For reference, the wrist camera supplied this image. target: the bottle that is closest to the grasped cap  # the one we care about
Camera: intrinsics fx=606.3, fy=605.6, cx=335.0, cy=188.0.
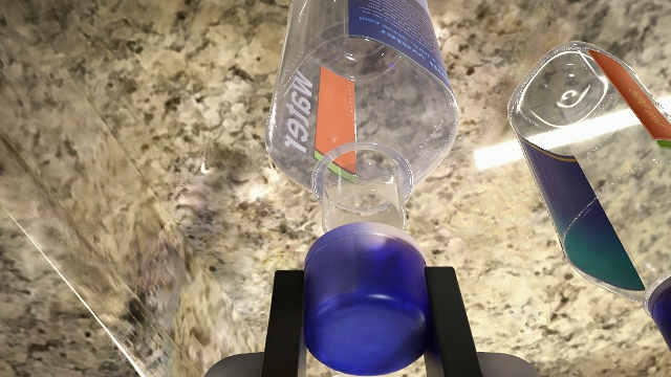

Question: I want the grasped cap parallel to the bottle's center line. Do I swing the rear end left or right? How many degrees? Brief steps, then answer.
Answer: Leading end at (364, 267)
20 mm back along its center line: (368, 329)
If it were straight, that would be at (367, 329)
The difference has a component of 1.0 px right
At about 4.42 px/mm, that's 1.0 / 4.42 = 0.2 mm
Its rear end leans asin(0.2 / 20) = 1° that way, so its leading end points left
Final answer: left, 1°

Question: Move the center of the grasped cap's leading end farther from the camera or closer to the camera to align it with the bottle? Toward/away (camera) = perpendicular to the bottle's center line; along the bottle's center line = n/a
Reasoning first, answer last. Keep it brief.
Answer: Leading end at (364, 267), bottle at (364, 222)
Gap along the axis ≈ 27.1 mm
Pushed straight on, it lands at (362, 201)
Its miss has a component of 21.7 px closer to the camera
Scale that way ≈ 2.64 px/mm
Offset = 21.7 / 2.64 = 8.2 mm
Final answer: farther

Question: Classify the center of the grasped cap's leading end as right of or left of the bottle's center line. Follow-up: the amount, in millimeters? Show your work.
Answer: Leading end at (364, 267), bottle at (364, 222)
Gap along the axis ≈ 27.1 mm
Pushed straight on, it lands at (362, 201)
Its miss has a component of 0.7 px left
Scale that way ≈ 3.42 px/mm
Offset = 0.7 / 3.42 = 0.2 mm
Final answer: left, 0.2 mm

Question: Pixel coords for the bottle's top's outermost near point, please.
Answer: (362, 188)

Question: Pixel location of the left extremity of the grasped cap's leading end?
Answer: (304, 269)

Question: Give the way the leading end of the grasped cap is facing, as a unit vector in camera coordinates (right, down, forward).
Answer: [0.00, -0.60, 0.80]

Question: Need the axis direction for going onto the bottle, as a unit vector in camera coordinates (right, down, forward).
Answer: [0.01, -0.60, 0.80]

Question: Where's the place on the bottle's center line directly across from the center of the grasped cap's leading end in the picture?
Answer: (366, 289)
